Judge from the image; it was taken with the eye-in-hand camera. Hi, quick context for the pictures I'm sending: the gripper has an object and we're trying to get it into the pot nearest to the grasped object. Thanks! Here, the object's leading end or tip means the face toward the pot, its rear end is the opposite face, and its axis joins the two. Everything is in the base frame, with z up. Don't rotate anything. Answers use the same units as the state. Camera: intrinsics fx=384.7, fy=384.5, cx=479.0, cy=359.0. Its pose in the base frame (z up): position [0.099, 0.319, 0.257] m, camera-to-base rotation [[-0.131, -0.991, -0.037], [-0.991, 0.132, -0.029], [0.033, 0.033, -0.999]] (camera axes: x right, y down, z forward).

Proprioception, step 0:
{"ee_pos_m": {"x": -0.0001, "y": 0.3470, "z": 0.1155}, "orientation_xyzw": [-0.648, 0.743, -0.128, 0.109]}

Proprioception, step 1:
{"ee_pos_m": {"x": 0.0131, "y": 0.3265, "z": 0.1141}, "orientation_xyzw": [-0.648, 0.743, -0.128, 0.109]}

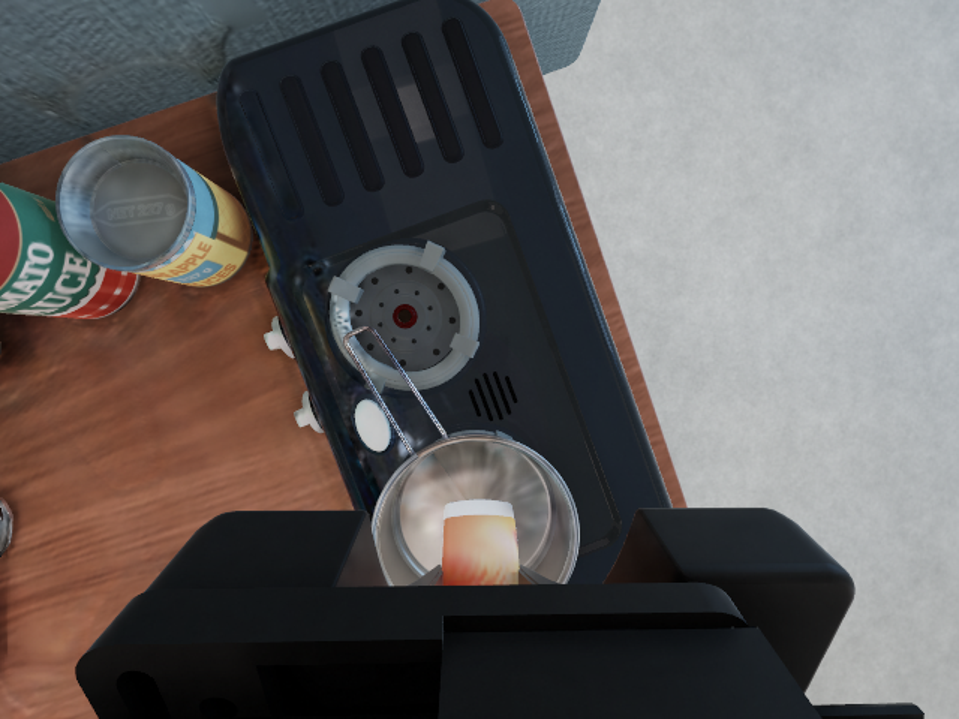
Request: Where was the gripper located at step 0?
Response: {"x": -0.0001, "y": 0.3470, "z": 0.1155}
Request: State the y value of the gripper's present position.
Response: 0.3265
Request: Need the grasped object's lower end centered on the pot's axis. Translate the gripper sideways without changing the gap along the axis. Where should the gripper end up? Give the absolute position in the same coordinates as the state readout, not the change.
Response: {"x": 0.0136, "y": 0.3264, "z": 0.1141}
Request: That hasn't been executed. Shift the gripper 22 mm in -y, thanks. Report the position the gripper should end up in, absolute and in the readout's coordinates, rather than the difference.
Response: {"x": 0.0131, "y": 0.3045, "z": 0.1141}
